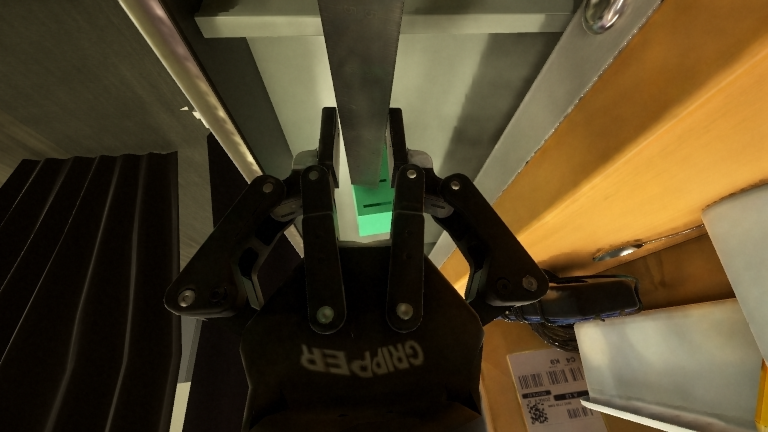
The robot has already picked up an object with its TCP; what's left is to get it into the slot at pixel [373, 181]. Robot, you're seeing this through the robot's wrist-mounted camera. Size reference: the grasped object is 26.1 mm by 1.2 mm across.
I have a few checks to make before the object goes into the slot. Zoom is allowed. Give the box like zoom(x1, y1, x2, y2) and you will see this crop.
zoom(290, 100, 450, 260)
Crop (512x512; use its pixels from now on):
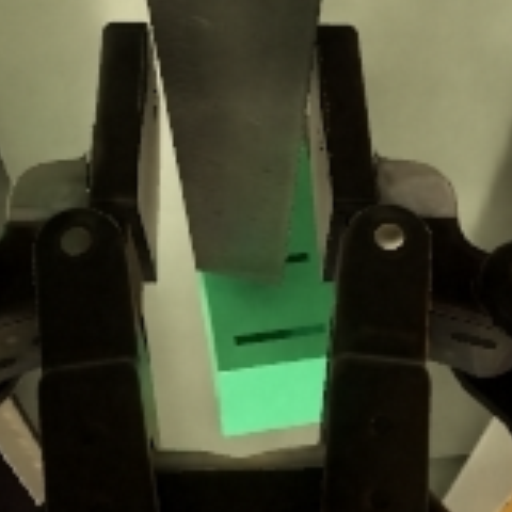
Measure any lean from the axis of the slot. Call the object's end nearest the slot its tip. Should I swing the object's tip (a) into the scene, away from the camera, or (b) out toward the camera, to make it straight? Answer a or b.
b
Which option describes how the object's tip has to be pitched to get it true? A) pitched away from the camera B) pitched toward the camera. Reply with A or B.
B
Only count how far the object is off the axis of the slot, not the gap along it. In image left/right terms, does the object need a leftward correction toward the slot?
No
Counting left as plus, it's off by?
8.1 mm
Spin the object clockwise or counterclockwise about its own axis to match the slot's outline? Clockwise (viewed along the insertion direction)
Counterclockwise
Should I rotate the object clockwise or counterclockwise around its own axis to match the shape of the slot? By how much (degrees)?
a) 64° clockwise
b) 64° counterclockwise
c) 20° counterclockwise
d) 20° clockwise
c
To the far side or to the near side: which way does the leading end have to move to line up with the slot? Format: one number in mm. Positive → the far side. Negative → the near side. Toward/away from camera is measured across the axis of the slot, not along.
13.2
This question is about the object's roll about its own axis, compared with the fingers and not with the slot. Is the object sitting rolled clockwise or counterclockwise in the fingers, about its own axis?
Clockwise
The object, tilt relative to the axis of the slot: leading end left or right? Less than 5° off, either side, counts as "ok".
ok
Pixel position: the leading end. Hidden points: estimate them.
[239, 277]
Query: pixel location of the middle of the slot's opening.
[265, 262]
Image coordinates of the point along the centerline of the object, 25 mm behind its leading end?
[238, 249]
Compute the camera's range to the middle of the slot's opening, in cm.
27.5 cm
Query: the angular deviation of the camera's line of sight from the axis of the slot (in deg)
34
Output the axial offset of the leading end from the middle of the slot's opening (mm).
11.1
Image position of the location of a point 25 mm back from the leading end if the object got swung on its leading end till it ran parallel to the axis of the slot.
[238, 227]
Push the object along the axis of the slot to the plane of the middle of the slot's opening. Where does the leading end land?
[239, 297]
